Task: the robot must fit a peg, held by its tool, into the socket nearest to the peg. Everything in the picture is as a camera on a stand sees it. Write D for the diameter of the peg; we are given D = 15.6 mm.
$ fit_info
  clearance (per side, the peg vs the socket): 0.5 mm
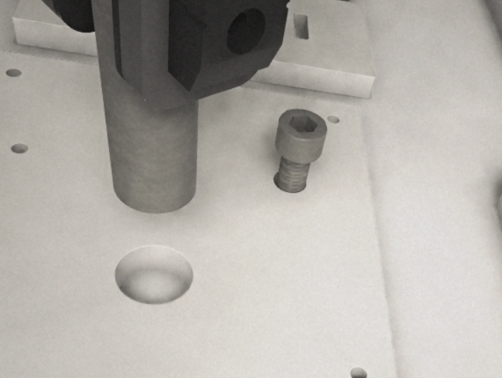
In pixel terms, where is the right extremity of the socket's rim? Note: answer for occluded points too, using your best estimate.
x=193, y=273
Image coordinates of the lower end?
x=155, y=186
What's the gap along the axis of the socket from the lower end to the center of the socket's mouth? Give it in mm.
25.6 mm
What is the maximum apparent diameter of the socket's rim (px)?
78
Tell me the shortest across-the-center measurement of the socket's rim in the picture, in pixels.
57
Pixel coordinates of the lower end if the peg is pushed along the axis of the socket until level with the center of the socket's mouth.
x=157, y=268
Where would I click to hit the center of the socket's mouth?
x=154, y=273
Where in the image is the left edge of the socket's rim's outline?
x=114, y=273
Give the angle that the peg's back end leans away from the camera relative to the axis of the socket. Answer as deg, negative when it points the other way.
-0.8
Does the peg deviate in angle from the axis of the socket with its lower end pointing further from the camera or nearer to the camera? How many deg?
0.8 degrees further
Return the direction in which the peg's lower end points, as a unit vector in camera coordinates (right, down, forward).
[-0.22, 0.58, 0.78]
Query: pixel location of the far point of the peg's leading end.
x=154, y=159
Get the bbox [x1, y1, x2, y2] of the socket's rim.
[115, 245, 192, 303]
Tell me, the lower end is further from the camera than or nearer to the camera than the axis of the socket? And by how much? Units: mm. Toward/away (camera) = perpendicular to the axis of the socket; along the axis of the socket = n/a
1.5 mm further
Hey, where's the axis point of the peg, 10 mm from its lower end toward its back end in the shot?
x=153, y=147
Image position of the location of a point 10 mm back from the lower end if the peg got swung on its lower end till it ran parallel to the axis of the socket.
x=154, y=146
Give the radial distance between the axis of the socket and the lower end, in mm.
1.6
